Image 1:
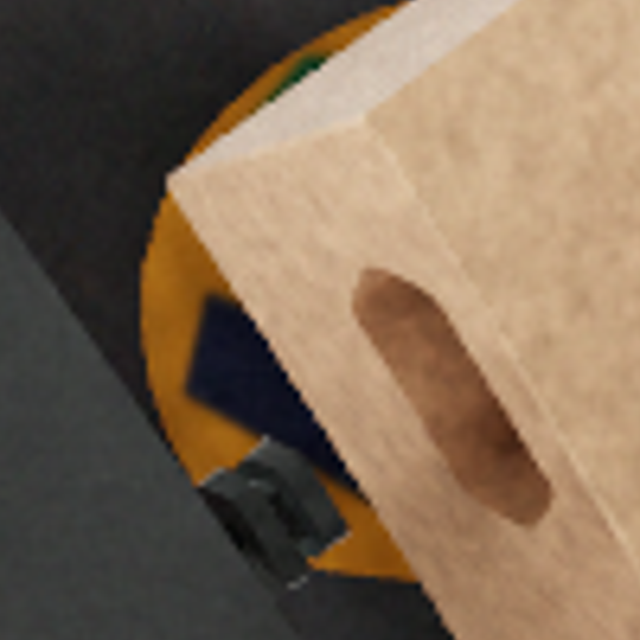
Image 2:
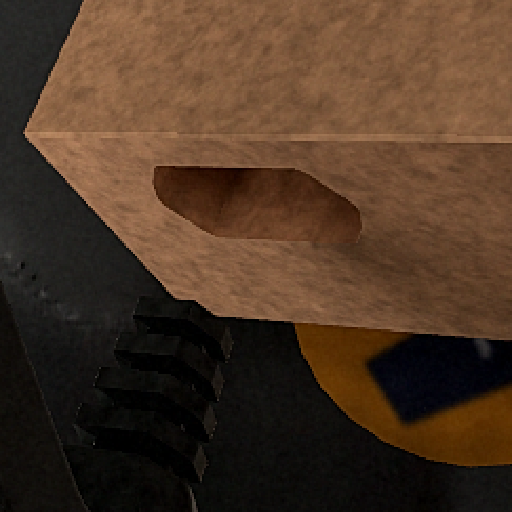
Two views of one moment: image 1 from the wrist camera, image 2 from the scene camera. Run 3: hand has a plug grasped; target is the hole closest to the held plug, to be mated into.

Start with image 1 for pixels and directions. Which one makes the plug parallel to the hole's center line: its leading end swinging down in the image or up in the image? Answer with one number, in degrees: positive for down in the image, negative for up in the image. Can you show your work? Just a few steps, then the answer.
Leading end at (301, 491)
10 mm back along its center line: (206, 568)
If it were straight, that would be at (205, 567)
The difference has a component of 1.2 px down in the image
At about 12.99 px/mm, that's 1.2 / 12.99 = 0.1 mm
Its back end leans asin(0.1 / 10) = 1° that way, so its leading end points up in the image
=> +1

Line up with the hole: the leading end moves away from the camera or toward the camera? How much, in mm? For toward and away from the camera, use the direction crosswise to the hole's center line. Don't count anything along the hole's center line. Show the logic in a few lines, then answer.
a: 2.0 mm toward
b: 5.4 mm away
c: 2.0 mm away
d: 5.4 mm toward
Image 1: leading end at (301, 491), hole at (451, 399)
Image 2: leading end at (186, 320), hole at (254, 204)
Let g be the gap along the axis, d the offset away from image 1's camera, and s the offset downward in image 1
s ≈ -1.7 mm
In image 1 it looks 13.6 mm out along the axis: 0.91 g + 0.41 d = 13.6
In image 2 it looks -2.6 mm across the axis (right is positive): 0.79 d + 0.61 s = -2.6
Solving: g = 15.8 mm, d = -2.0 mm
=> c
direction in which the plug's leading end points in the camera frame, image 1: [0.79, -0.58, 0.20]
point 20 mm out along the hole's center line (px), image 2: (196, 363)
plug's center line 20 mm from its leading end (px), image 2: (122, 490)
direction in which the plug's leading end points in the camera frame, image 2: [0.35, -0.80, 0.49]
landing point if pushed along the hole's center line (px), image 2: (232, 197)
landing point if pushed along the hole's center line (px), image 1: (445, 376)
